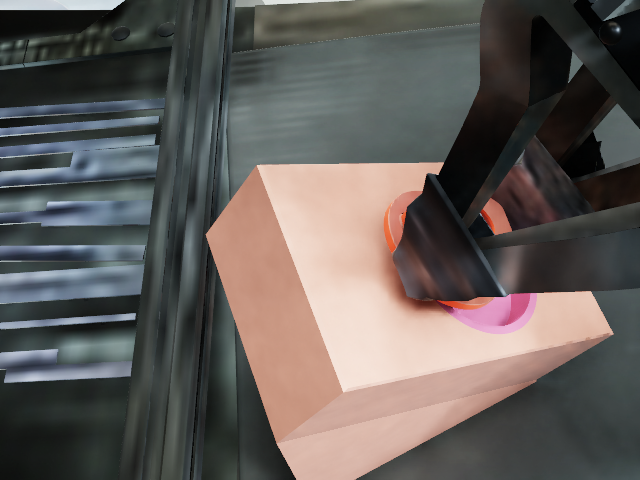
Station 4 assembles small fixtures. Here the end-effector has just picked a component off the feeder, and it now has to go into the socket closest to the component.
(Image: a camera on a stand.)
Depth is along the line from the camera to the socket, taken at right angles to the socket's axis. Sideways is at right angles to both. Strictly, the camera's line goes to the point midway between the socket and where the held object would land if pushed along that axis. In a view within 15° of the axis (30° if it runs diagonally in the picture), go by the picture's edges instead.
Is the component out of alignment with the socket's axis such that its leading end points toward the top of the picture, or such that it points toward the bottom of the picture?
Down
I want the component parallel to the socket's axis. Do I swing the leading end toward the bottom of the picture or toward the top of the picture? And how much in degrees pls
2.5 degrees up
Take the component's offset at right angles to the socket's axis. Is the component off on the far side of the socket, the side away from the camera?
No
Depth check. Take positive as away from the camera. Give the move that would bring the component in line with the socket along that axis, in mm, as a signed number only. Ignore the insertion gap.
+14.9
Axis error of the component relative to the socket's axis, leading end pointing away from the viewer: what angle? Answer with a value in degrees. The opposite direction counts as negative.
-5.3
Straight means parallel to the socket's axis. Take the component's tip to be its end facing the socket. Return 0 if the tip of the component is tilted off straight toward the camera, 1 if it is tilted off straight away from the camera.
0
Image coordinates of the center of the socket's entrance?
(473, 261)
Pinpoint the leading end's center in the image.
(440, 251)
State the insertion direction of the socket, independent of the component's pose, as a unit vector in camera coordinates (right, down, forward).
[-0.48, 0.51, 0.72]
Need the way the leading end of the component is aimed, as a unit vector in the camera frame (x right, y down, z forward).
[-0.50, 0.58, 0.64]
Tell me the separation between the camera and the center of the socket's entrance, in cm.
22.2 cm
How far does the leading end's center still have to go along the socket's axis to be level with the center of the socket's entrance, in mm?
6.1 mm
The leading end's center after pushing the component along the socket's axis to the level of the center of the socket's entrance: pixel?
(426, 263)
